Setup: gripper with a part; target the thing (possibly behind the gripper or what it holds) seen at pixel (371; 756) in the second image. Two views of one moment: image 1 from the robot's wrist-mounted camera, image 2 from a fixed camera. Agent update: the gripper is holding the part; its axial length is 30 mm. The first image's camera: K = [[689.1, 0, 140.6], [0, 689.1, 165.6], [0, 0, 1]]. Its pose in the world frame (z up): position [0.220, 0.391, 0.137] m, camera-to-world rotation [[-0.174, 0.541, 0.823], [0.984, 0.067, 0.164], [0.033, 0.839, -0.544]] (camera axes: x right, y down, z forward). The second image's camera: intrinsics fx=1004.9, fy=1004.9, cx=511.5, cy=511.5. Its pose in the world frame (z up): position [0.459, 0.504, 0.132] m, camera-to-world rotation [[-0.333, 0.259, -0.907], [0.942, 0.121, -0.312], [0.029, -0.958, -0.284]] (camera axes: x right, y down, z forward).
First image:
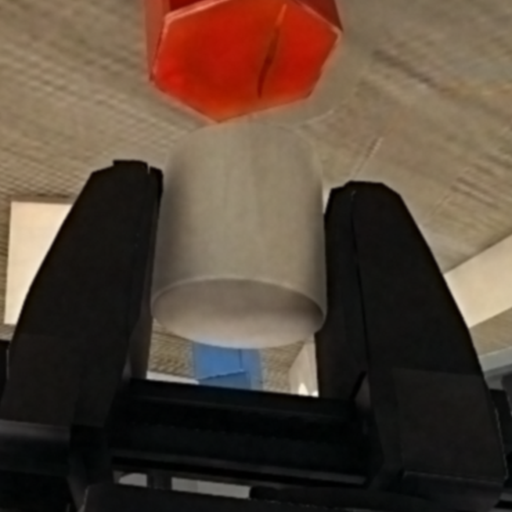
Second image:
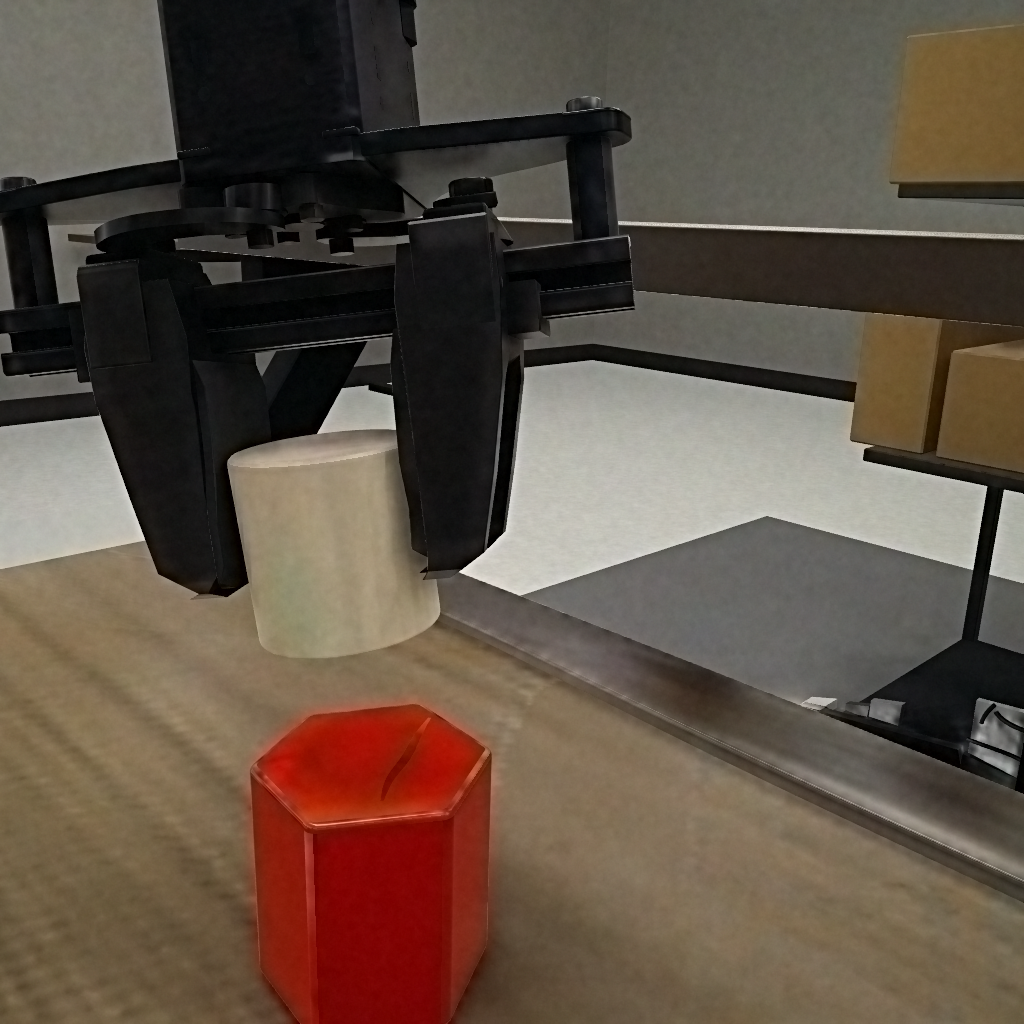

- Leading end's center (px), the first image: [242, 168]
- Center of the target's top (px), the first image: [241, 61]
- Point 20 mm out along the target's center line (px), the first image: [253, 140]
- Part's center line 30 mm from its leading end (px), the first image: [236, 317]
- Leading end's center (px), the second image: [351, 625]
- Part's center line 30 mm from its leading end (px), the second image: [322, 444]
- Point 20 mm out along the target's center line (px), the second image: [370, 649]
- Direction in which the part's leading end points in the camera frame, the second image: [0.11, 0.97, 0.23]
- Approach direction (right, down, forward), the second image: [-0.03, 0.96, 0.28]
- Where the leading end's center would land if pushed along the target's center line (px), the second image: [353, 761]
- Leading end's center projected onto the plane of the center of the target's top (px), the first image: [228, 68]
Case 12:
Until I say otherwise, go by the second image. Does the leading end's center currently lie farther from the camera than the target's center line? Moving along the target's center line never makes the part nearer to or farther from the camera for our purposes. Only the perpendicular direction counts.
No
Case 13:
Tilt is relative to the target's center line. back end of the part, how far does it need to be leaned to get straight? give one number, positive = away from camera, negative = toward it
-4°
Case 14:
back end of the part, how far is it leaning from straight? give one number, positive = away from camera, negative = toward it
+4°
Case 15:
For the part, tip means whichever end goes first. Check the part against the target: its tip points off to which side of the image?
Right
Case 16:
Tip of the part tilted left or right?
Right
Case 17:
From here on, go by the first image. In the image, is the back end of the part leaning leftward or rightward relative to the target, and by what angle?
Leftward, 8°
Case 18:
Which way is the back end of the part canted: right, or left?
It's canted left.
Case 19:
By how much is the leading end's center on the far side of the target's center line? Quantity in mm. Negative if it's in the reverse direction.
1.5
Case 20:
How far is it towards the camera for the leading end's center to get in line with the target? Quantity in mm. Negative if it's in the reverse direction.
1.5
